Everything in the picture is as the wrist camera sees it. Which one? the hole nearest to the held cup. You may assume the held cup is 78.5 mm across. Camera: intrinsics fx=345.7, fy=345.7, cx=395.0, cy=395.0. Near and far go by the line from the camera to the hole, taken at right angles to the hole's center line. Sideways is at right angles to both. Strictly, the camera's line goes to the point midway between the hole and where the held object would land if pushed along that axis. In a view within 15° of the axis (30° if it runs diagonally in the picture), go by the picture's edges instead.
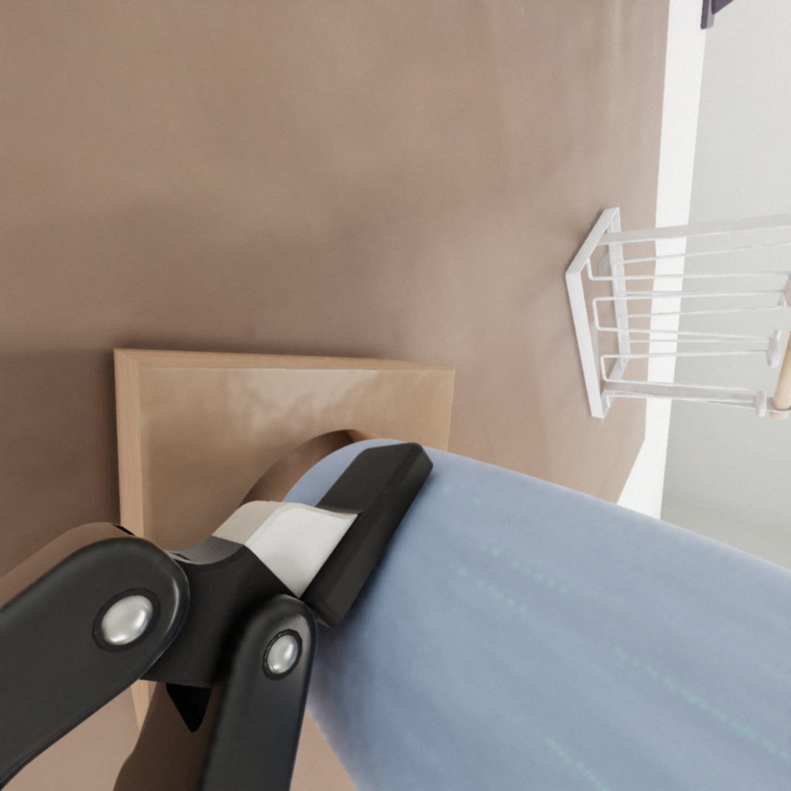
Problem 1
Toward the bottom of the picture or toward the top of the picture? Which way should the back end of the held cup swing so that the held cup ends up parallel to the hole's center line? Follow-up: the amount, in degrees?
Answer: Down, 1°

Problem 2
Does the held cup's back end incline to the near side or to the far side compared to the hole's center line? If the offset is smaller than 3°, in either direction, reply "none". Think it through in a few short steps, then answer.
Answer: If it were straight, the held cup would be seen about 52° from end-on
It's seen about 37° from end-on
Its back end leans 52 - 37 = 15° to the near side, so its leading end points to the far side
Final answer: Near side
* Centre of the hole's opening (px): [334, 536]
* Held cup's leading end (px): [375, 552]
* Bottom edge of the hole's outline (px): [255, 646]
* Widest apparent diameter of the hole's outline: 245 px
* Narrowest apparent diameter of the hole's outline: 160 px
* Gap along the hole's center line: 21.0 mm
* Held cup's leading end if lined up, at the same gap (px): [368, 563]
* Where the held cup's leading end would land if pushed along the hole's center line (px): [340, 526]
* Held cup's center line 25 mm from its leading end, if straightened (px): [430, 593]
